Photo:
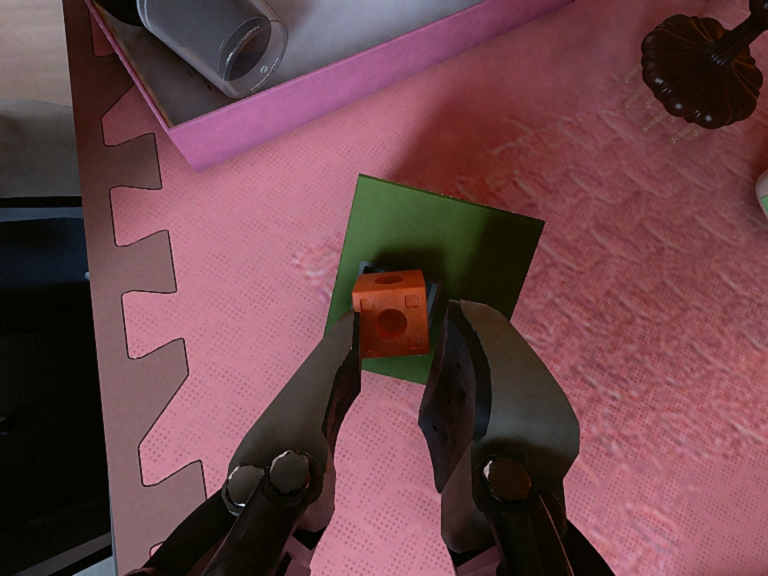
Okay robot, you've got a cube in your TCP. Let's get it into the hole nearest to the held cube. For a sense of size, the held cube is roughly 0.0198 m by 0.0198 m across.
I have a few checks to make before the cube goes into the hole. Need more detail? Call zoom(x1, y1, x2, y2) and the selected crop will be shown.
zoom(320, 190, 500, 370)
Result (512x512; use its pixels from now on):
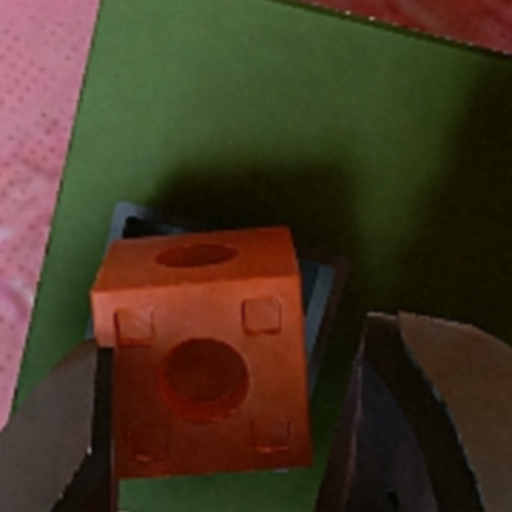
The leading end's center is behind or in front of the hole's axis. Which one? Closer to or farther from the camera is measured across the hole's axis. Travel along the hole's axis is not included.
in front
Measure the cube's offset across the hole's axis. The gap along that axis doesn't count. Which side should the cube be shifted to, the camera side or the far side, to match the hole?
The far side, 3.1 mm.
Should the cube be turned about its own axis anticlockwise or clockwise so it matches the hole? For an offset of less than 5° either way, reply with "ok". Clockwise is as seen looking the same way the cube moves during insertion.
clockwise
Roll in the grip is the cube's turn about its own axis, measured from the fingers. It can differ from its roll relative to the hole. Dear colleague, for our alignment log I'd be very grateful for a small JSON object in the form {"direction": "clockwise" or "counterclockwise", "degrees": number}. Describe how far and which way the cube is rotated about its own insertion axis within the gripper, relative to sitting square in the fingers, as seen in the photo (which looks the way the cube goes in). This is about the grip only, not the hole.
{"direction": "counterclockwise", "degrees": 8}
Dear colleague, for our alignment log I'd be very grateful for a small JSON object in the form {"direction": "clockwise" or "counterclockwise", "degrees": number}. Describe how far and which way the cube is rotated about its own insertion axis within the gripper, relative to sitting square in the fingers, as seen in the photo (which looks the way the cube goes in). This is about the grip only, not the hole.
{"direction": "counterclockwise", "degrees": 8}
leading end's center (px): (206, 317)
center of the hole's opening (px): (205, 341)
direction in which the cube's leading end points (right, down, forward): [0.04, -0.27, 0.96]
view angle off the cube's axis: 18°
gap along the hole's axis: 0.7 mm
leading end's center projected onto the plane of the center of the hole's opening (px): (207, 315)
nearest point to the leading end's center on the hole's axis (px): (205, 343)
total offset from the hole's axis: 3.1 mm
